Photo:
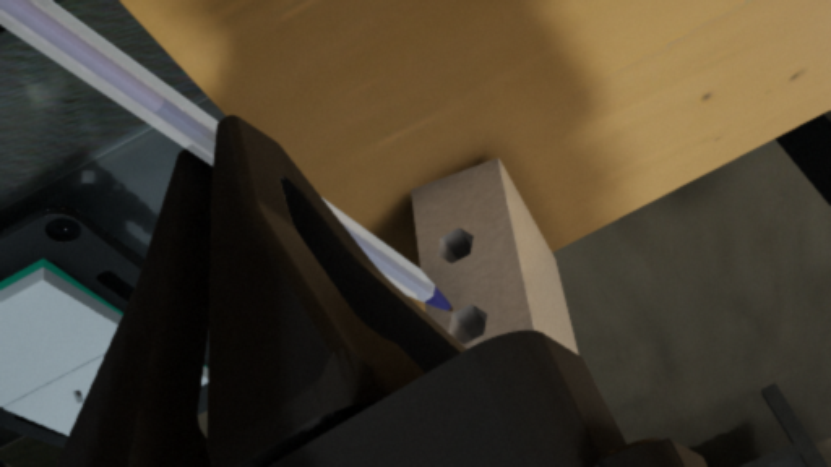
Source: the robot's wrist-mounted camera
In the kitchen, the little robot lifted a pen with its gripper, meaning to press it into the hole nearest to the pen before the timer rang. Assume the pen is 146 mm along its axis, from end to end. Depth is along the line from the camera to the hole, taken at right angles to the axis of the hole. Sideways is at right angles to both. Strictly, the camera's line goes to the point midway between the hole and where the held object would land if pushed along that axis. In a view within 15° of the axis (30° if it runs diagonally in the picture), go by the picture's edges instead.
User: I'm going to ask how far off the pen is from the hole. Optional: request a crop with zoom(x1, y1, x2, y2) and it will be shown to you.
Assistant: zoom(380, 220, 550, 390)
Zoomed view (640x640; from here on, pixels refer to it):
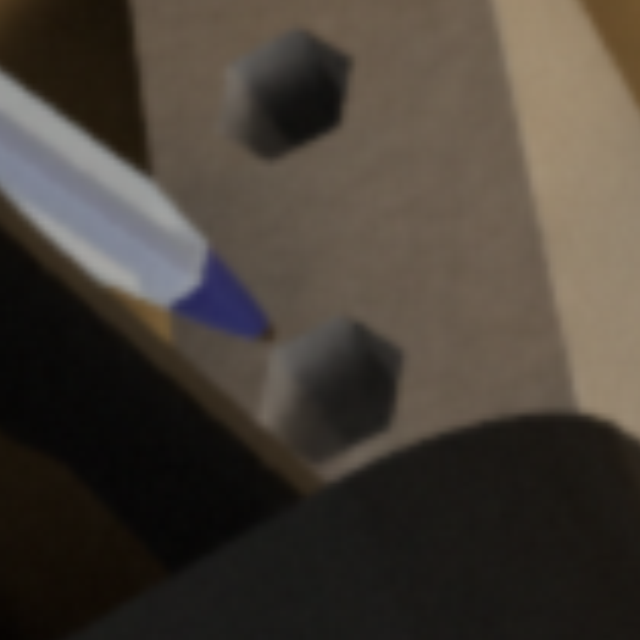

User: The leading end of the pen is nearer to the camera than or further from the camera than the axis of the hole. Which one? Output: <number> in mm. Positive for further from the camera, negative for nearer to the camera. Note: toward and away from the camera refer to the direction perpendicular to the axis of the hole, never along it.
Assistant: 3.5

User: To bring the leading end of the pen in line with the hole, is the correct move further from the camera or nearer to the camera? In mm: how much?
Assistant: Nearer, 3.5 mm

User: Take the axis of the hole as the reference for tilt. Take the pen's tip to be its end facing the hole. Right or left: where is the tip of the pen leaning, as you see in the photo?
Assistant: right

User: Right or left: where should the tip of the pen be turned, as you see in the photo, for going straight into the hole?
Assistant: left

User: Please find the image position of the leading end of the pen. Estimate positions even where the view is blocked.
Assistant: [270, 335]

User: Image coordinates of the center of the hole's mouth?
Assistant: [330, 389]

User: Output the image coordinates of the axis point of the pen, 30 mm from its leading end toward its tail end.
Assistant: [27, 166]

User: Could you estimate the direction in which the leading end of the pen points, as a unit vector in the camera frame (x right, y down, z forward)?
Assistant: [0.53, 0.41, 0.74]

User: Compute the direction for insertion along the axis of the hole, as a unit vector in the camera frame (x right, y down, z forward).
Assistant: [0.40, 0.53, 0.75]

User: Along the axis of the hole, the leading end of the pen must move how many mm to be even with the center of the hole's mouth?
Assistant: 4.3 mm

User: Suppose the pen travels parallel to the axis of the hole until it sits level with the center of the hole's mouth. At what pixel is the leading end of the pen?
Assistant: [294, 364]

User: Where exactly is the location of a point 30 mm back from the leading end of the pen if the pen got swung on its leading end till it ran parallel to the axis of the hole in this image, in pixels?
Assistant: [88, 111]

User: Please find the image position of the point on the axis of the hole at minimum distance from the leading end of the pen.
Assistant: [307, 360]
